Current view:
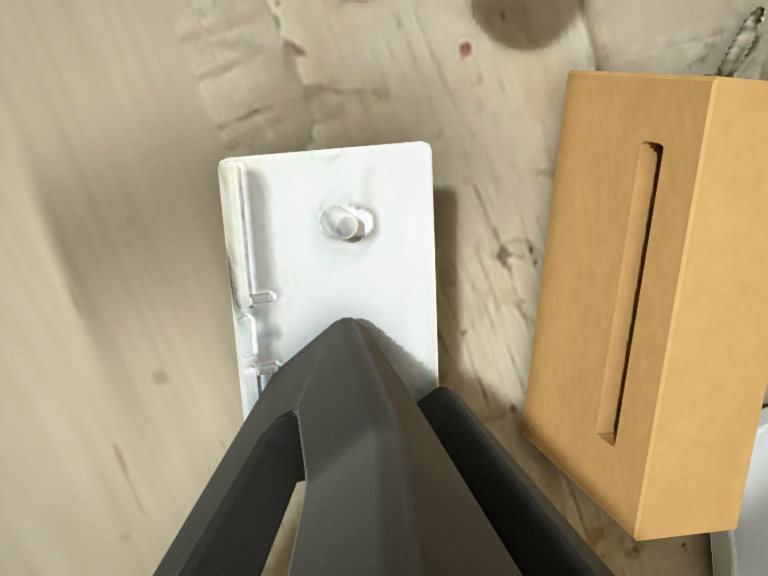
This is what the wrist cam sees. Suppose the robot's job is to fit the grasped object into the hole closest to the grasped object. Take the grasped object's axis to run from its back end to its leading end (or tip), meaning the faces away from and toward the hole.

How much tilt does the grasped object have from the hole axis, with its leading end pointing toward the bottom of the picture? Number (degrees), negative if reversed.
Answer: -8
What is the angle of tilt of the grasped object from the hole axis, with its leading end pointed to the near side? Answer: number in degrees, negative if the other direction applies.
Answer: -1
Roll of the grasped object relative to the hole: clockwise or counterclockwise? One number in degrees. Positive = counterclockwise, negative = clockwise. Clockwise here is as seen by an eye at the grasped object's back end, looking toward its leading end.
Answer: 1
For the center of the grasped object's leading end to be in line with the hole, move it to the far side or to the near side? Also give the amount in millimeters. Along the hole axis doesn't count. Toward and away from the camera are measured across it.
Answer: Far side, 4.3 mm
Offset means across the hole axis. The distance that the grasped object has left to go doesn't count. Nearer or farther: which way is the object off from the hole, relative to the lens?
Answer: Nearer
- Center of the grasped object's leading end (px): (434, 304)
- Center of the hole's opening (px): (627, 298)
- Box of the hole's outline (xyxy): [595, 140, 664, 448]
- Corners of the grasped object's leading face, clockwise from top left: (427, 145), (433, 147), (441, 448), (436, 442)
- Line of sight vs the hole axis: 55°
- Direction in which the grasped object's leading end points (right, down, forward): [0.93, -0.14, 0.33]
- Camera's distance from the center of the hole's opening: 13.0 cm
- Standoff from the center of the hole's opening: 33.2 mm
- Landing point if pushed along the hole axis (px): (644, 301)
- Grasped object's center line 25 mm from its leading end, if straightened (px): (248, 306)
